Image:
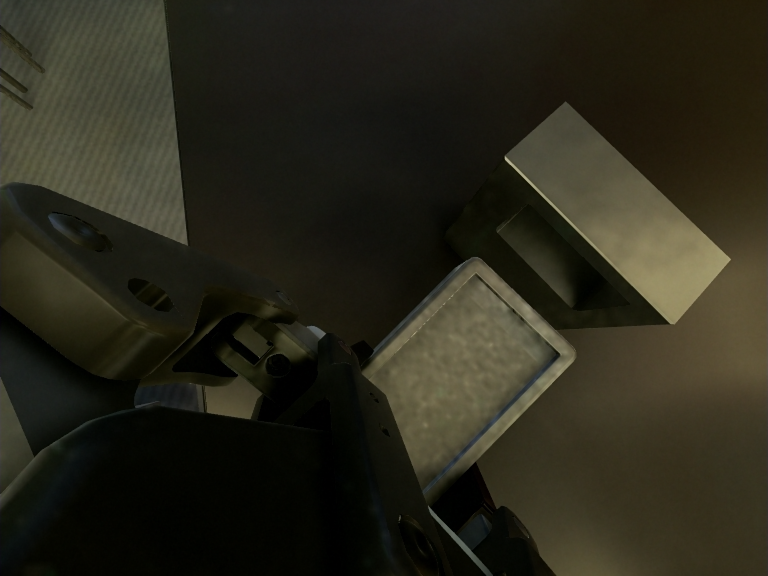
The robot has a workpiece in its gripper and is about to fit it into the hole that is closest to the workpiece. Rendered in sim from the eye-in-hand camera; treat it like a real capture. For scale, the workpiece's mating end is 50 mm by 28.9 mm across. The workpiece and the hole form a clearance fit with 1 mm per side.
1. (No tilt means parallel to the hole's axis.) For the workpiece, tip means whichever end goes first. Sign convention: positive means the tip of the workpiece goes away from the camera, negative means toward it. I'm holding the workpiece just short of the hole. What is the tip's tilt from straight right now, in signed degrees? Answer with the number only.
-8.4
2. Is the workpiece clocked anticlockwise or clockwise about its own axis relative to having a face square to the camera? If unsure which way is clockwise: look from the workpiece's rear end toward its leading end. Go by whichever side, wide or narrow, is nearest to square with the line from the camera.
Clockwise
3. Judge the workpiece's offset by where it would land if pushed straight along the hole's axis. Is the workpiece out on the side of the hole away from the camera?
No
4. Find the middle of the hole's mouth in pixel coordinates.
(553, 262)
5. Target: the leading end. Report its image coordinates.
(513, 302)
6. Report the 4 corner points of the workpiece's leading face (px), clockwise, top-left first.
(460, 263), (477, 252), (581, 352), (542, 343)
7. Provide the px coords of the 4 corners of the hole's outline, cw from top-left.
(494, 229), (527, 201), (631, 304), (575, 312)
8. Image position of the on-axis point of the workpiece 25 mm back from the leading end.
(468, 348)
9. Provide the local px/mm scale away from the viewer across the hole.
1.4
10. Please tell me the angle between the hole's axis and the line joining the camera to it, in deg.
58.3
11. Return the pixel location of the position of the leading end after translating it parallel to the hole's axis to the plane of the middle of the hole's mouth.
(556, 259)
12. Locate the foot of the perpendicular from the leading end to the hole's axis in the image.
(511, 304)
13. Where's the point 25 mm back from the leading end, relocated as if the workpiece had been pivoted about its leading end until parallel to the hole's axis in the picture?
(468, 346)
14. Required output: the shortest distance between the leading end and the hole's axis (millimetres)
2.9
